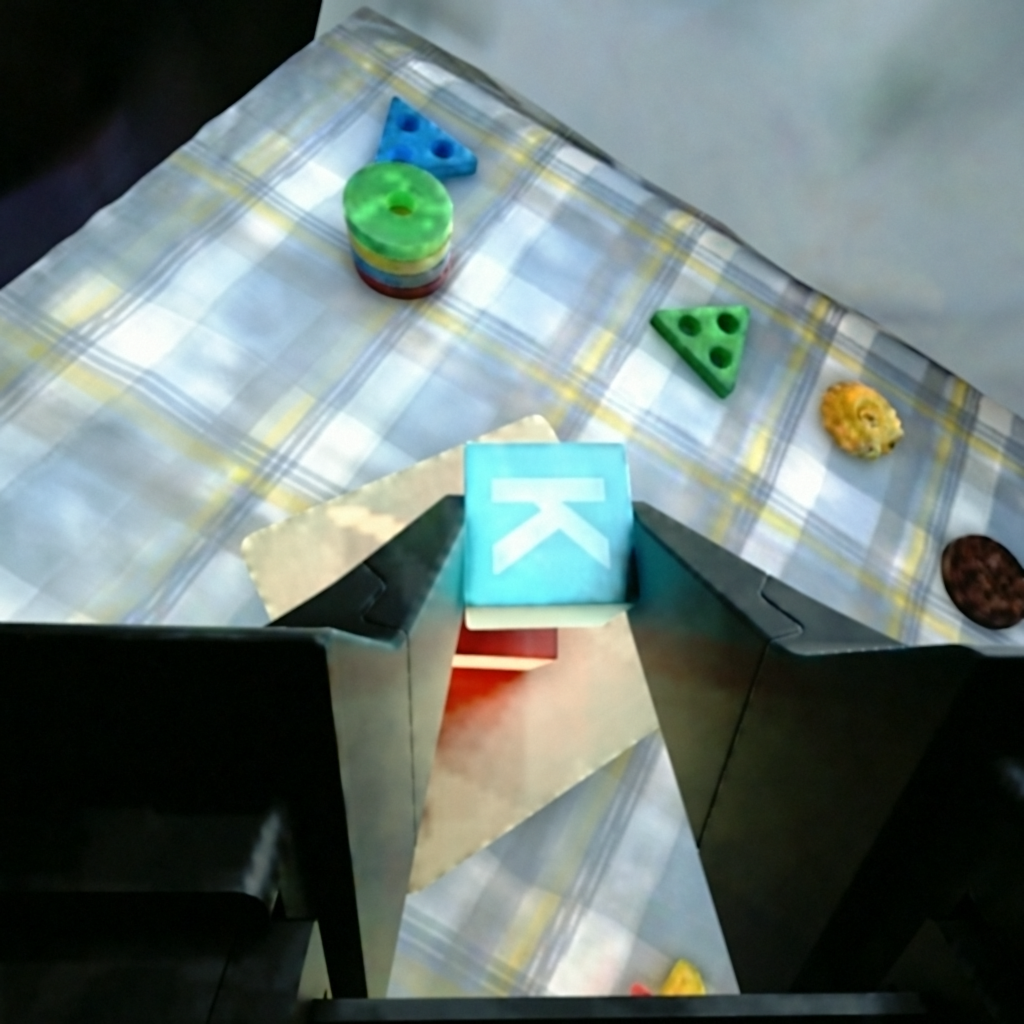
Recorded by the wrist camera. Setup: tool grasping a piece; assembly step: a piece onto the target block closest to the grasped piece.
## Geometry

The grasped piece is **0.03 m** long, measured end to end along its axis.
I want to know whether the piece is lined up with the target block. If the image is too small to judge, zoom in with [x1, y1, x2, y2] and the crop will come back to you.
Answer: [370, 470, 660, 760]
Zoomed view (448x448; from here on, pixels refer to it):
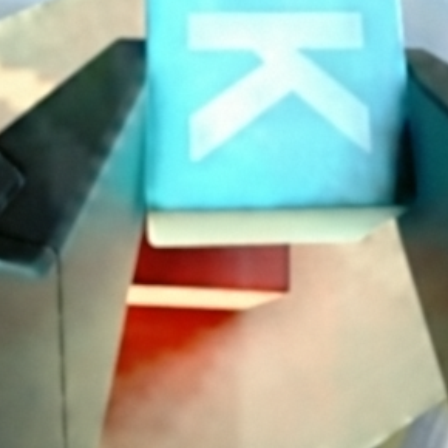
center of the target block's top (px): [206, 200]
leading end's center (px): [251, 139]
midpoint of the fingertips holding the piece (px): [252, 82]
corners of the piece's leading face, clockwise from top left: [148, 42], [346, 41], [360, 242], [149, 246]
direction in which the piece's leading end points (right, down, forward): [-0.06, 0.31, 0.95]
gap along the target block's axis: 27 mm
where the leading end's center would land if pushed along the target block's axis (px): [212, 180]

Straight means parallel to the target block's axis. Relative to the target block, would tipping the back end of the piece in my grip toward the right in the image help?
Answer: Yes

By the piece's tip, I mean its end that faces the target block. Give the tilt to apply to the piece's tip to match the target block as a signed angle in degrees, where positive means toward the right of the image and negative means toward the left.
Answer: -9°

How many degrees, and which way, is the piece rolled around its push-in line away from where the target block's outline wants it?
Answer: 3° counterclockwise.

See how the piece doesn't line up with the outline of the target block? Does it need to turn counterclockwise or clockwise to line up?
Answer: clockwise

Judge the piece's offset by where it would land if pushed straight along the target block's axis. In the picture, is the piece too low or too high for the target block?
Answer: It's too high in the picture.

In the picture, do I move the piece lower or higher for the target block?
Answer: Move it lower in the picture.

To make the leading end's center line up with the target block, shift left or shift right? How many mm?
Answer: 1 mm left

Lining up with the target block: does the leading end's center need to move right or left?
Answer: left
